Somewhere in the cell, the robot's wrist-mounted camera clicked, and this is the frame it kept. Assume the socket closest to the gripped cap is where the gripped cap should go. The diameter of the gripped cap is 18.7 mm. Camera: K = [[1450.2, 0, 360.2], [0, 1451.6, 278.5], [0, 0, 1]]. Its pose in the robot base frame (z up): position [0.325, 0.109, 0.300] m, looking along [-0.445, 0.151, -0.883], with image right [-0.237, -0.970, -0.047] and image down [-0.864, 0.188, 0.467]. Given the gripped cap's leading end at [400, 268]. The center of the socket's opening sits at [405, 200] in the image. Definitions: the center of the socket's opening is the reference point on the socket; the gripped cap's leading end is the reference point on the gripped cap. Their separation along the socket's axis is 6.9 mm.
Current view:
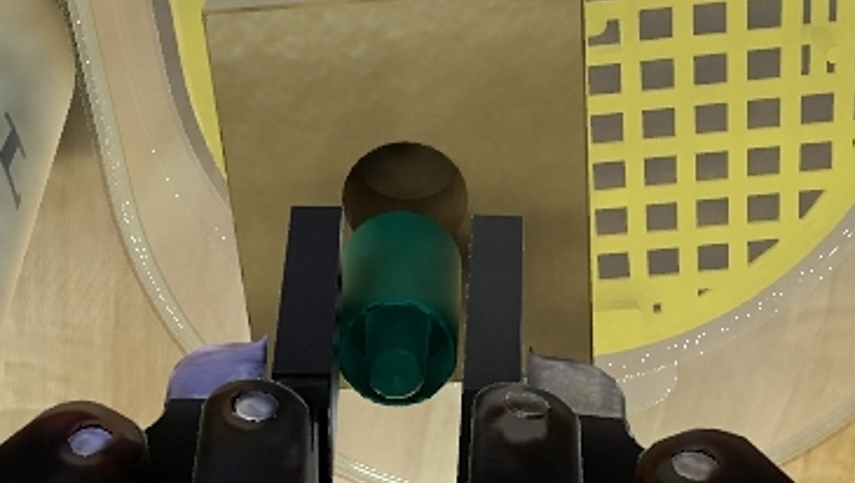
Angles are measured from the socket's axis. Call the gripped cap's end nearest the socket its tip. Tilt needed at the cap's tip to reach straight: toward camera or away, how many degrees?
Toward, 4.6°

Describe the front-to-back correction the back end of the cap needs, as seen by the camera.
Leaning away from the camera

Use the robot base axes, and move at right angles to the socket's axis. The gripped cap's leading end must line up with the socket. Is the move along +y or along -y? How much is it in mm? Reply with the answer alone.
-y, 2.4 mm

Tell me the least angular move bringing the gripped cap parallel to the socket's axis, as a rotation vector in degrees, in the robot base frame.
[-1, -4, 0]

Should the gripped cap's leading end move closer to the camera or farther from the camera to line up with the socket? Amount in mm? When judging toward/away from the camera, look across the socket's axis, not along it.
Closer, 8.4 mm

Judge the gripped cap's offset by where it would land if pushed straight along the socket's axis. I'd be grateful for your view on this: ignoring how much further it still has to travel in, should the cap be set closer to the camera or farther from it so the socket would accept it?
closer

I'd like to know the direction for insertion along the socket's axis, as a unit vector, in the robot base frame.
[0.00, 0.00, -1.00]
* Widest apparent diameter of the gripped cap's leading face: 122 px
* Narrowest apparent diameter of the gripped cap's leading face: 111 px
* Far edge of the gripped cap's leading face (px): [398, 323]
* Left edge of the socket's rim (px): [342, 197]
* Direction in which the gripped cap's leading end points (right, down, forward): [0.04, -0.39, 0.92]
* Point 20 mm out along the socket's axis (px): [402, 258]
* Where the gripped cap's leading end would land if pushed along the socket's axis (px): [401, 248]
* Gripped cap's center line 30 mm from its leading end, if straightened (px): [395, 369]
